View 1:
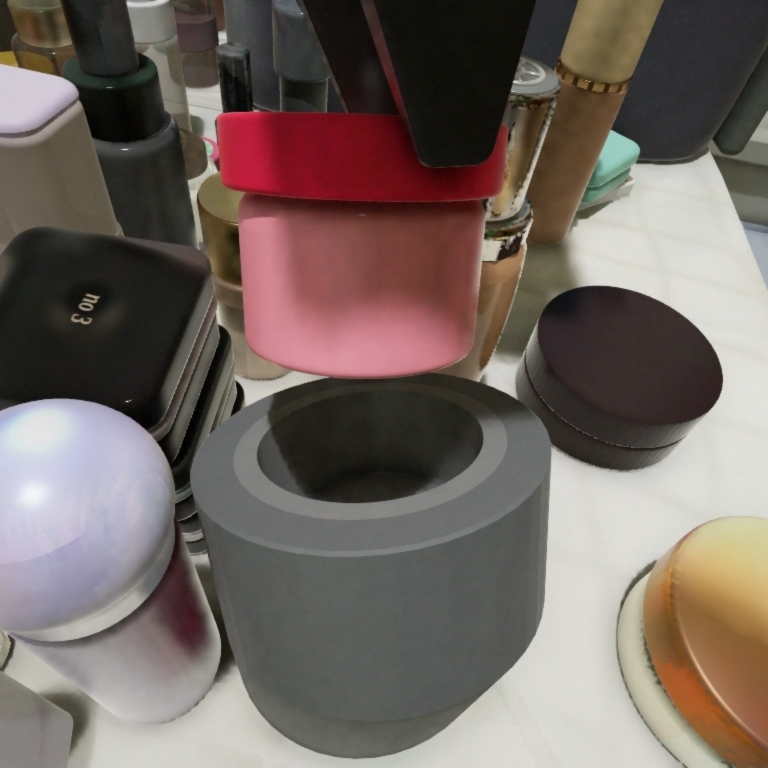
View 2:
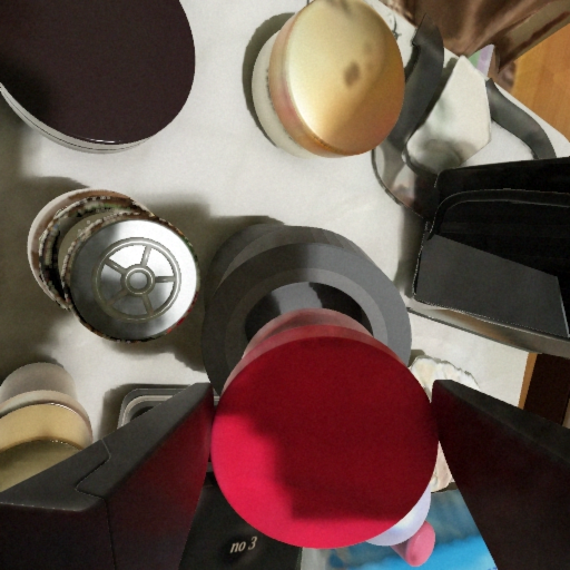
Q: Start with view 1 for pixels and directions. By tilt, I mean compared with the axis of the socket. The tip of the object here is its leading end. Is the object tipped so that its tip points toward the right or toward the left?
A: Its tip points toward the left.
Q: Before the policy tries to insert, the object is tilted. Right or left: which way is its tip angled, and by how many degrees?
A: Left, 6 degrees
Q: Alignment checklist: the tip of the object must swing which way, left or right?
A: right
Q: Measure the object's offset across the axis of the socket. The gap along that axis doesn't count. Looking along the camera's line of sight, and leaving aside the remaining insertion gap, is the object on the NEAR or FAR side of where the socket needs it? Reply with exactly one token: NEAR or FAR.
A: NEAR
